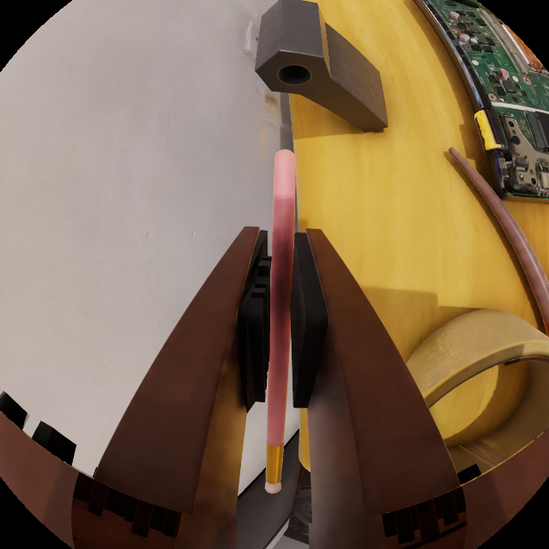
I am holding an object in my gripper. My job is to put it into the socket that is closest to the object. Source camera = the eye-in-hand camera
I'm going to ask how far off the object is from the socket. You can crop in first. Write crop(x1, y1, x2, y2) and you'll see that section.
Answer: crop(210, 20, 410, 220)
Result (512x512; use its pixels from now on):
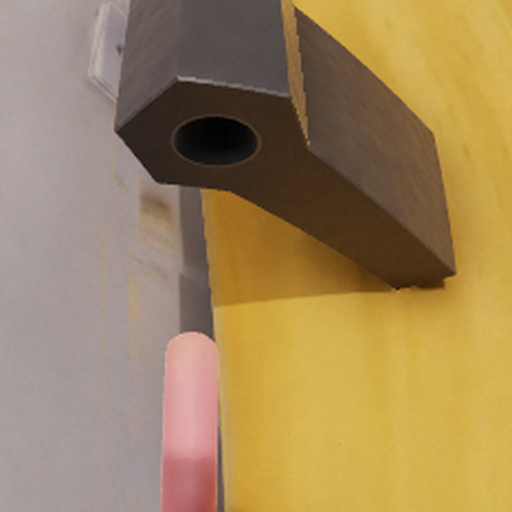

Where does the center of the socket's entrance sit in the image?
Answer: (215, 142)

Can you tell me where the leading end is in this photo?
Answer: (192, 336)

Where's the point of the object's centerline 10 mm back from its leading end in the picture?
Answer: (190, 407)

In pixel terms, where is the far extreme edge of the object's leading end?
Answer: (192, 345)

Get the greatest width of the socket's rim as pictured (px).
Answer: 84

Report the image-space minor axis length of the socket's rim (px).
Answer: 49

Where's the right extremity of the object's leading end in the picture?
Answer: (216, 337)

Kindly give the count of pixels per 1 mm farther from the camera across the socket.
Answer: 4.3

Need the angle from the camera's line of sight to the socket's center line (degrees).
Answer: 48

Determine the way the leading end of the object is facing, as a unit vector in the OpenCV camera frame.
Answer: [0.03, -0.99, -0.11]

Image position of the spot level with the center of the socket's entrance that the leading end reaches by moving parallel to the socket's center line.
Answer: (197, 162)

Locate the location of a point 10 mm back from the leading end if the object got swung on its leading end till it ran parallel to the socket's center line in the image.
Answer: (189, 407)

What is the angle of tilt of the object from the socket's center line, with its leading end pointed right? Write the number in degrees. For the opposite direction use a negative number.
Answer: -1

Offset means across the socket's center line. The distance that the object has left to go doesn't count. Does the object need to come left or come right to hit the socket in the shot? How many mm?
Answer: Right, 2.5 mm

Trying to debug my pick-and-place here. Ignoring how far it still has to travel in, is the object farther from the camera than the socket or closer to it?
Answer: Farther

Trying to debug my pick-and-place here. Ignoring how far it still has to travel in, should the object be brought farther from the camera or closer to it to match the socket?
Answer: Closer

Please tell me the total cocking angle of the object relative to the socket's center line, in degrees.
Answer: 1
